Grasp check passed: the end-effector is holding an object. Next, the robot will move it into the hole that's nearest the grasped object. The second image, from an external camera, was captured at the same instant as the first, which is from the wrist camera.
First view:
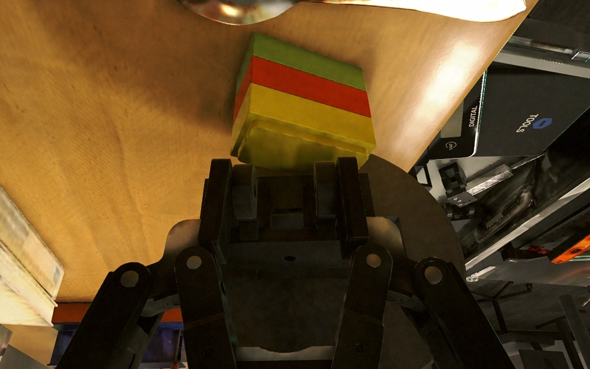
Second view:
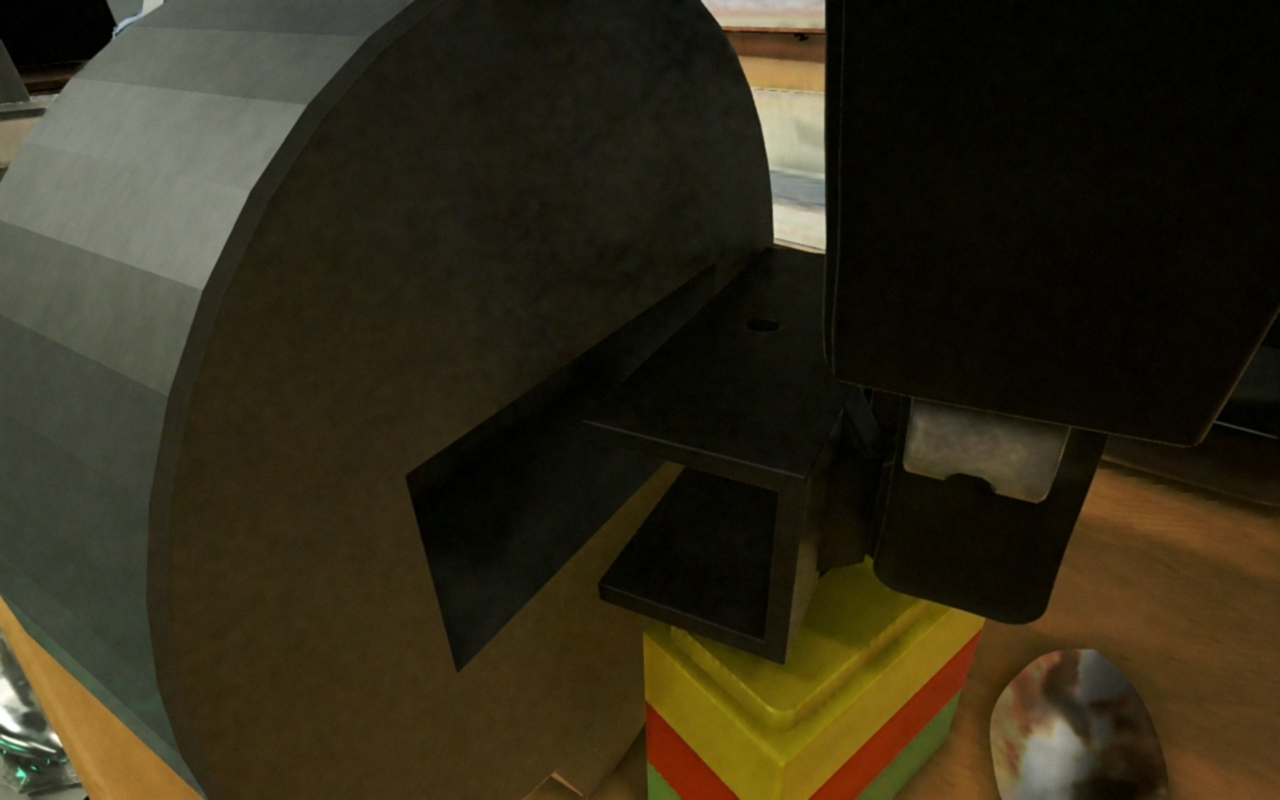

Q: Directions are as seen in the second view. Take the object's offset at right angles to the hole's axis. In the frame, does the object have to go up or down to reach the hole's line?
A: It has to go down in the frame.

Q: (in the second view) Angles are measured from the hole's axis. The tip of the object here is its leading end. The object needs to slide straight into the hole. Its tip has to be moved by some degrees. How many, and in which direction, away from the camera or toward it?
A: 5 degrees, away from the camera.

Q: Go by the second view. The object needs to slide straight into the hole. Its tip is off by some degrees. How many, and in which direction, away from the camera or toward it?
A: 5 degrees, toward the camera.

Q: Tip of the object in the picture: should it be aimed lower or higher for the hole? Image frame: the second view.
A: higher

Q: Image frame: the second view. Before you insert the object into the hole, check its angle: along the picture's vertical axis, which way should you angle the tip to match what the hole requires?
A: Up

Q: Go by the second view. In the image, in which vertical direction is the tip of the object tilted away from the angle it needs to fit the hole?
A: Down

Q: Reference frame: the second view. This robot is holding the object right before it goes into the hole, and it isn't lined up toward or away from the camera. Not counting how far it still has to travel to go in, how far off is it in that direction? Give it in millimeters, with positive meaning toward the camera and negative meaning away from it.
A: -19.3 mm

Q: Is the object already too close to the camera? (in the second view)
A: No
